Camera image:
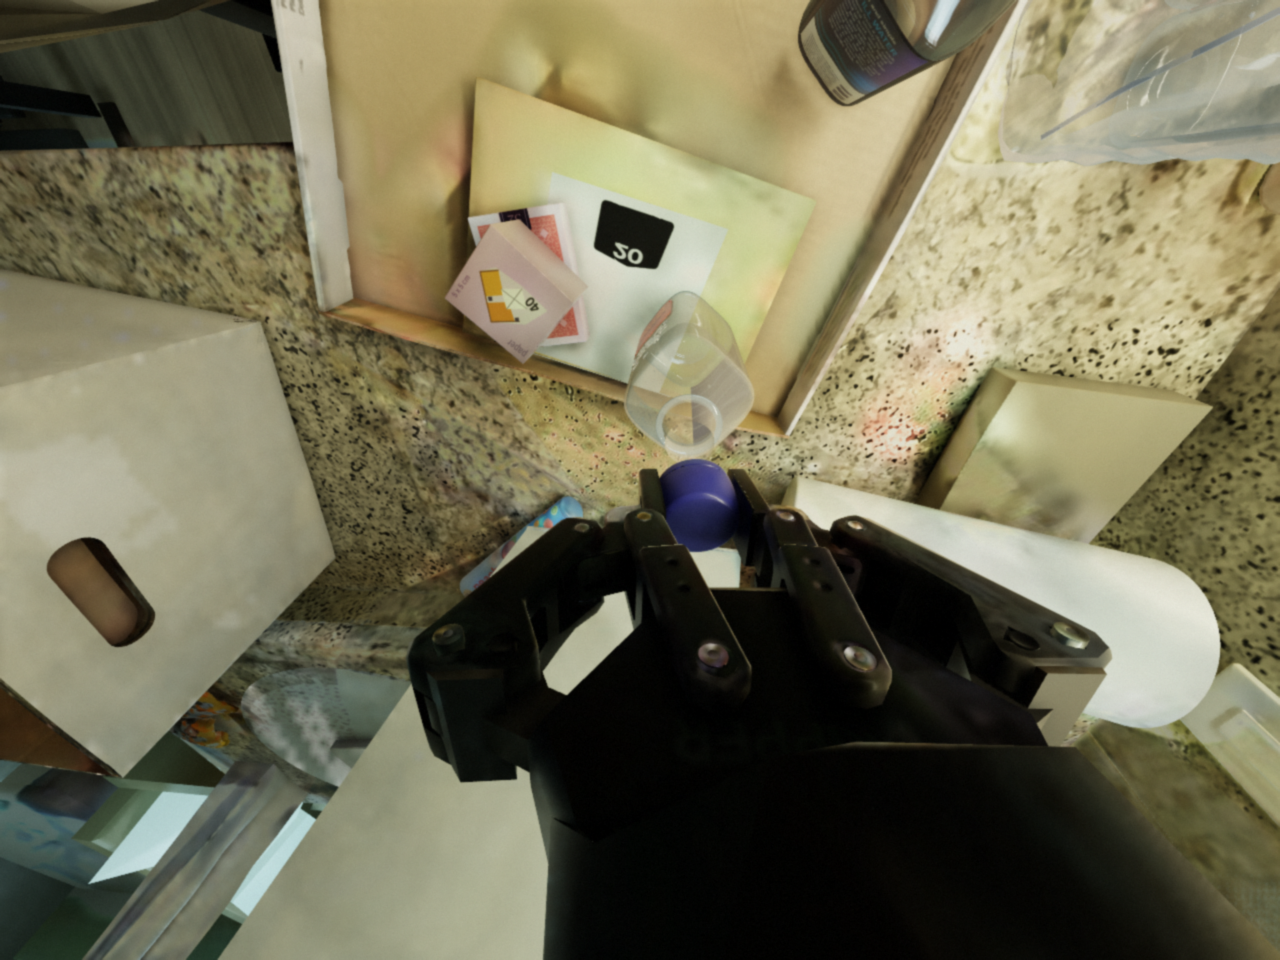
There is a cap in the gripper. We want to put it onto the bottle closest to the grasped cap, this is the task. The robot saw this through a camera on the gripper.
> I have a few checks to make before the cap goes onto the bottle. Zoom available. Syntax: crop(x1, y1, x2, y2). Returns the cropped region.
crop(600, 360, 780, 540)
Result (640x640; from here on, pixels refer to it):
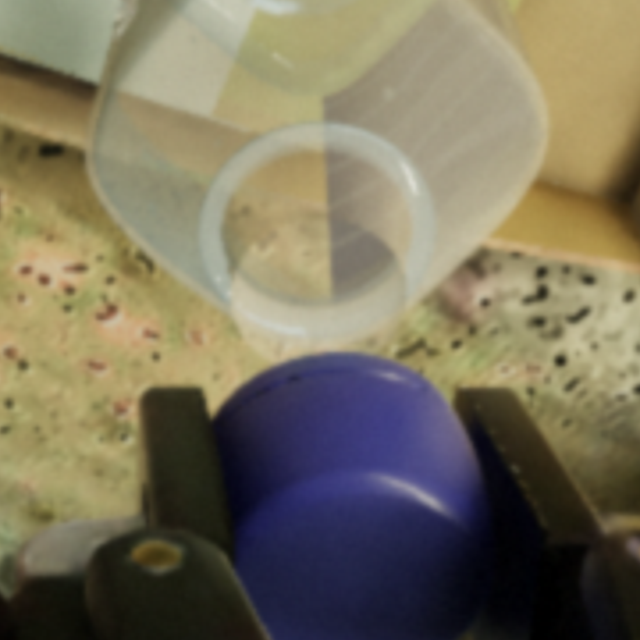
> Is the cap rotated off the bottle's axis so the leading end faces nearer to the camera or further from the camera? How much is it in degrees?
4° nearer
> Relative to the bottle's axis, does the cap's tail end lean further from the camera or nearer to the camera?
further
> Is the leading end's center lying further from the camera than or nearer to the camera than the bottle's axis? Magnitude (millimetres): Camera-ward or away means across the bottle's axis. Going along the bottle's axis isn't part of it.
0.4 mm nearer
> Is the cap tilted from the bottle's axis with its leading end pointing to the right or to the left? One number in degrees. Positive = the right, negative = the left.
-6
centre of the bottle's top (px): (318, 298)
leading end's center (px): (328, 456)
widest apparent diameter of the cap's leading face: 266 px
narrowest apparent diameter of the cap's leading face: 205 px
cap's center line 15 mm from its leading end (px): (346, 546)
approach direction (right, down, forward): [0.08, -0.56, 0.83]
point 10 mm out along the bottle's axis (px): (320, 337)
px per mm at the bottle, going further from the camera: 6.7
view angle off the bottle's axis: 29°
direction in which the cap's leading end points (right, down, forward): [-0.02, -0.60, 0.80]
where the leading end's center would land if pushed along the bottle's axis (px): (321, 296)
